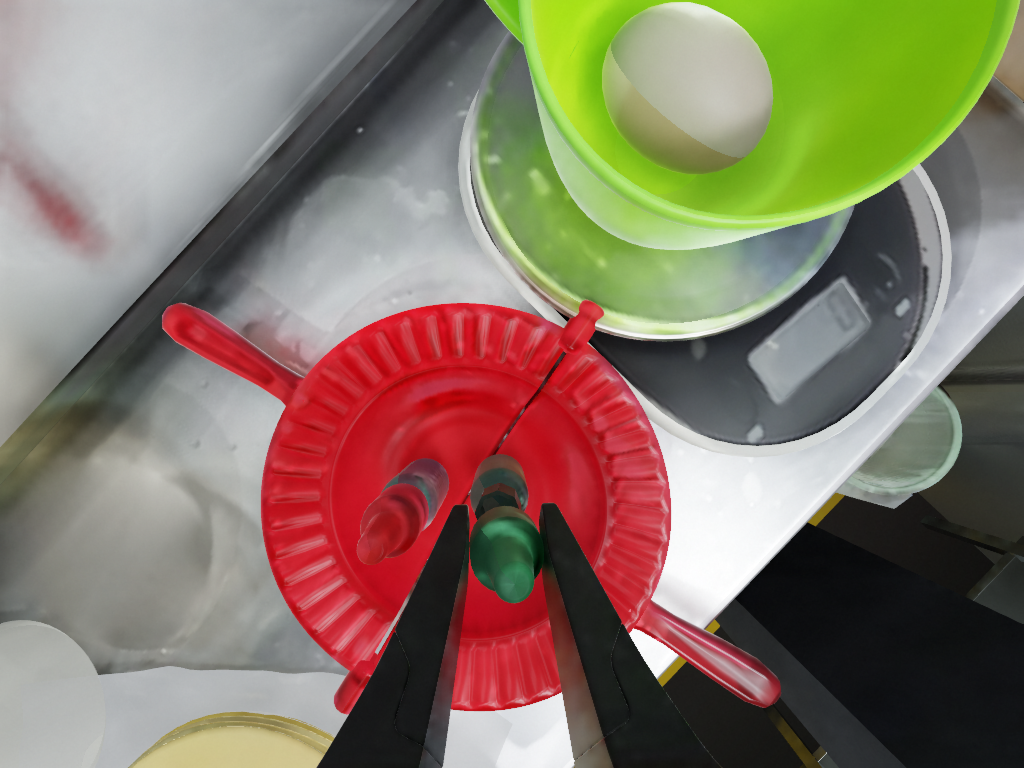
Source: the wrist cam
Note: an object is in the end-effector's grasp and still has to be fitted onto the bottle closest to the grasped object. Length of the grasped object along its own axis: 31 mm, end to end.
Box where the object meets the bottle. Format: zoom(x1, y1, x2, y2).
zoom(380, 450, 560, 630)
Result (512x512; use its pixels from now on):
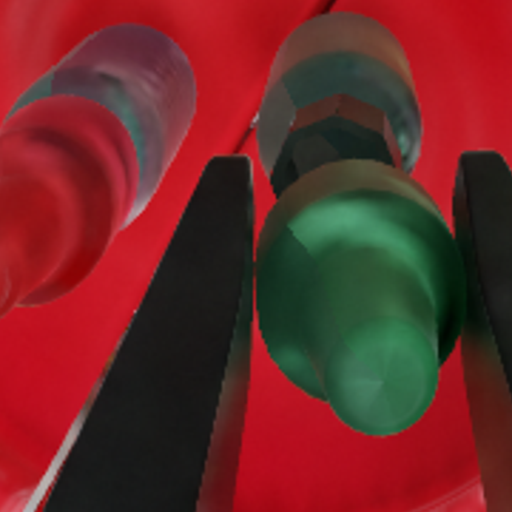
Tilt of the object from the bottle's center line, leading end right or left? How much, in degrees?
Left, 3 deg
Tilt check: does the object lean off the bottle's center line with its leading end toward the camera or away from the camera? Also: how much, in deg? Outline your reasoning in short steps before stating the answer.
Leading end at [352, 255]
30 mm back along its center line: [363, 373]
If it were straight, that would be at [337, 406]
The difference has a component of 35.5 px toward the camera
At about 12.95 px/mm, that's 35.5 / 12.95 = 2.7 mm
Its back end leans asin(2.7 / 30) = 5° that way, so its leading end points away from the camera
=> Away, 5 deg
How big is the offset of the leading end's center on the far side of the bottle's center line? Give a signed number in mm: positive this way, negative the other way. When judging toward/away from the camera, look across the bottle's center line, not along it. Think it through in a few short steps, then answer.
Leading end at [352, 255], bottle at [334, 180]
Gap along the axis ≈ 18.8 mm
Pushed straight on, it lands at [359, 194]
Its miss has a component of 10.5 px away from the camera
Scale that way ≈ 8.28 px/mm
Offset = 10.5 / 8.28 = 1.3 mm
=> 1.3
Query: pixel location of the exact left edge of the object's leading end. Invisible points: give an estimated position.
[254, 242]
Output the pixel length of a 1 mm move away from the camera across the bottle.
8.3
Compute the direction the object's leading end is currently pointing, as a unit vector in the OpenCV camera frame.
[-0.05, 0.09, 0.99]
